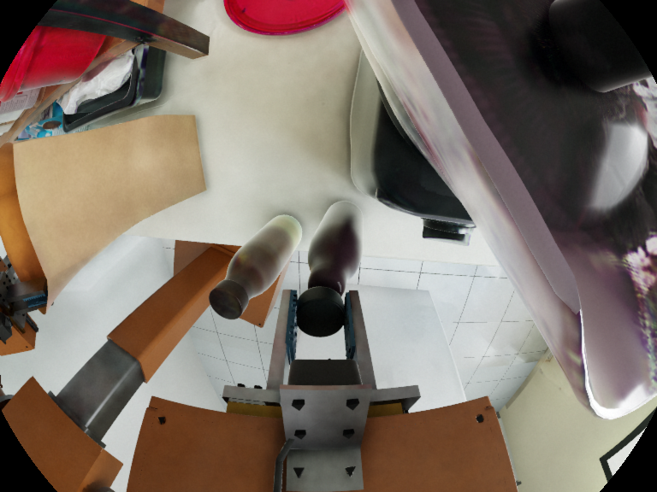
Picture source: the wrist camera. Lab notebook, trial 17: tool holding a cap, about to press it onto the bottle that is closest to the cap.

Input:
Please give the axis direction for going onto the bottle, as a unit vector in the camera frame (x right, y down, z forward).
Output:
[0.13, -0.39, 0.91]
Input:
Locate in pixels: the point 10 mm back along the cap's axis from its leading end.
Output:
[320, 315]
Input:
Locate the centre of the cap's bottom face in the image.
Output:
[320, 305]
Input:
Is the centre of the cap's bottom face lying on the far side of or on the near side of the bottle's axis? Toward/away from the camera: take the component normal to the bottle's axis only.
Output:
Far side
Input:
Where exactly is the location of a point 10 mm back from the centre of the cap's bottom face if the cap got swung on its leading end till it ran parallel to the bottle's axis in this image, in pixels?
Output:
[317, 315]
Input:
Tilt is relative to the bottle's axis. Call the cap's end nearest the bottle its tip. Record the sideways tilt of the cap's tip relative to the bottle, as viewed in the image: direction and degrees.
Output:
Left, 9°
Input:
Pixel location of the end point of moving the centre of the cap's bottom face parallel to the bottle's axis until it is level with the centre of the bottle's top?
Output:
[322, 298]
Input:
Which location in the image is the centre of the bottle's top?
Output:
[325, 291]
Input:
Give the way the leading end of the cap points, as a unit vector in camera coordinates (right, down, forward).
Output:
[-0.04, -0.38, 0.92]
